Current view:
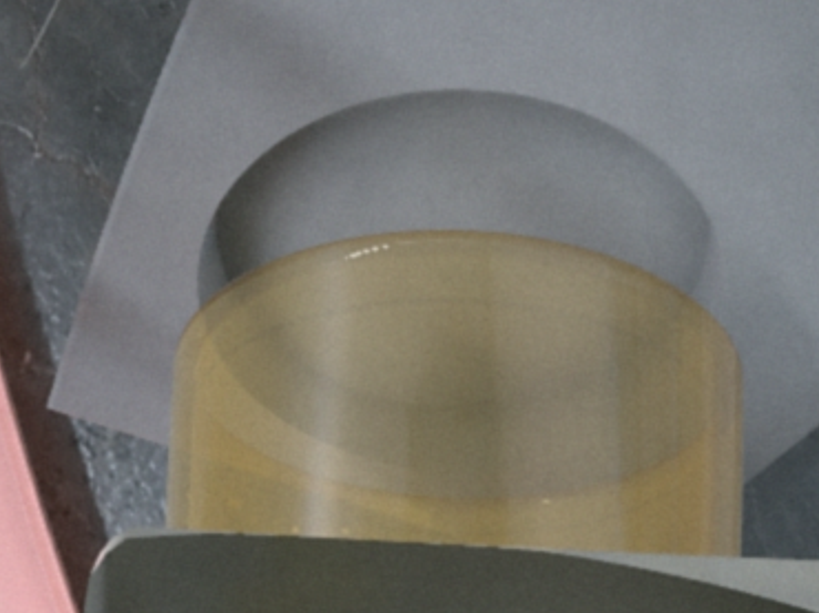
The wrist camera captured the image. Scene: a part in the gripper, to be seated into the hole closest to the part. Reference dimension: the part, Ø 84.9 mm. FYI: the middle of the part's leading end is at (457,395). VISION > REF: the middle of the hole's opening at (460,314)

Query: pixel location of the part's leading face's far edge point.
(456,501)

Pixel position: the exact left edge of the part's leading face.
(182,390)

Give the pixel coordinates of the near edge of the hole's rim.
(465,89)

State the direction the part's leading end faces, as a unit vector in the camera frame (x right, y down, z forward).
[0.03, -0.93, 0.38]

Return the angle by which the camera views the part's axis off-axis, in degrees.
62

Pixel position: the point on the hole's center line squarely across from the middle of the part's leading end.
(459,397)

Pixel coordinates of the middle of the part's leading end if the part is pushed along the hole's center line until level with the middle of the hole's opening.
(459,312)

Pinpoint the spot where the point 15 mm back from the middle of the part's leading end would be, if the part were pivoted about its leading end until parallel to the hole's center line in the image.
(456,476)

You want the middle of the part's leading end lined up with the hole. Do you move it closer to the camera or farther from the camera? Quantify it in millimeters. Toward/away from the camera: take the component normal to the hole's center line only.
0.4 mm farther

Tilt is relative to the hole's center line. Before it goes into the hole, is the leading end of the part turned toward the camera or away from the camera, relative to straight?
toward

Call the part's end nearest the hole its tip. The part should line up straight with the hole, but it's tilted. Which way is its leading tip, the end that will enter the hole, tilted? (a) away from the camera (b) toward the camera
b
